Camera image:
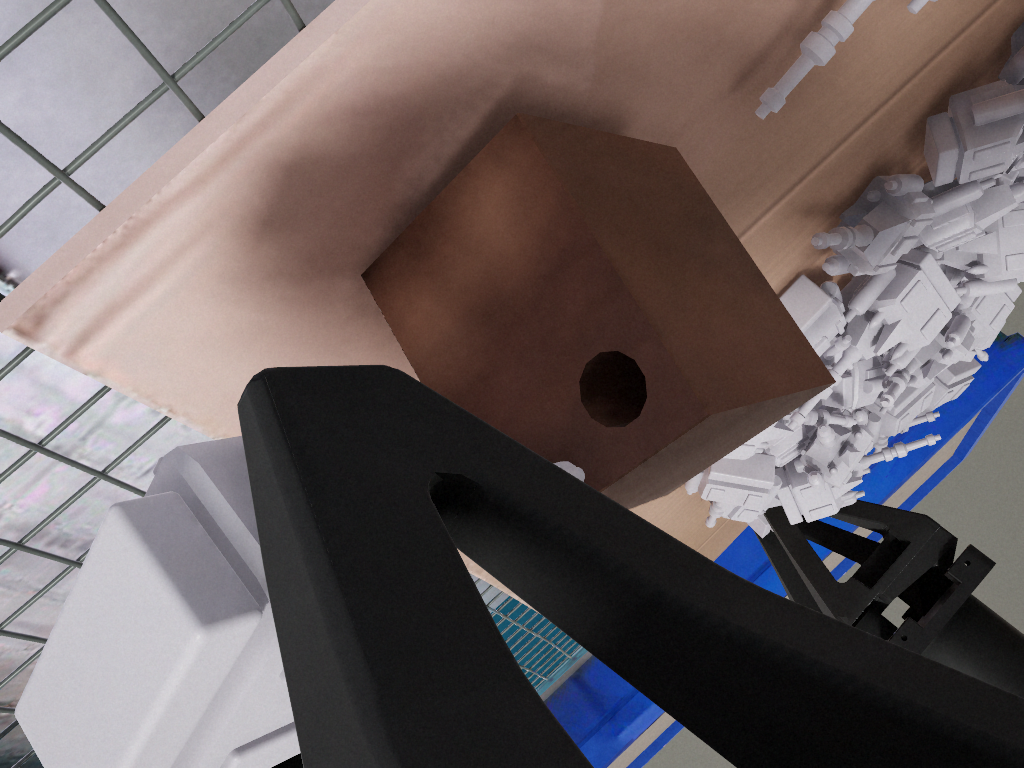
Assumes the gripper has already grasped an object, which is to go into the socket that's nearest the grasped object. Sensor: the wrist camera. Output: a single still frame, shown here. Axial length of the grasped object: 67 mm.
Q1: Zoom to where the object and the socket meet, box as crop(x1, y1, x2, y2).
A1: crop(450, 280, 840, 670)
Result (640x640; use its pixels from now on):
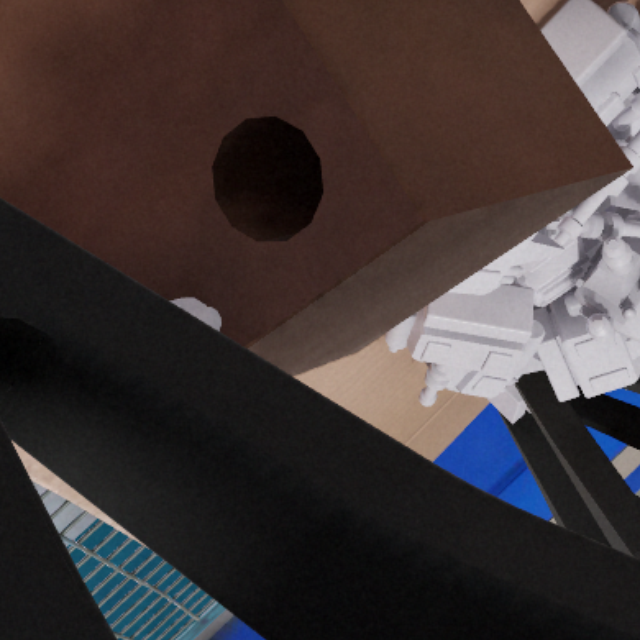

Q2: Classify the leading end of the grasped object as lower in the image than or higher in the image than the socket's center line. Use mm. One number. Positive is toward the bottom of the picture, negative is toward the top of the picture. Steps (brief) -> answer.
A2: Leading end at (209, 320), socket at (266, 179)
Gap along the axis ≈ 10.7 mm
Pushed straight in, it lands at (279, 299)
Its miss has a component of 120.0 px toward the bottom of the picture
Scale that way ≈ 12.58 px/mm
Offset = 120.0 / 12.58 = 9.5 mm
Answer: 9.5

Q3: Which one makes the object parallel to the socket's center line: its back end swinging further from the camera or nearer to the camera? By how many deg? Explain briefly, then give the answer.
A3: If it were straight, the object would be seen about 33° from end-on
It's seen about 34° from end-on
Its back end leans 34 - 33 = 1° further from the camera, so its leading end points nearer to the camera
Answer: nearer, 1°
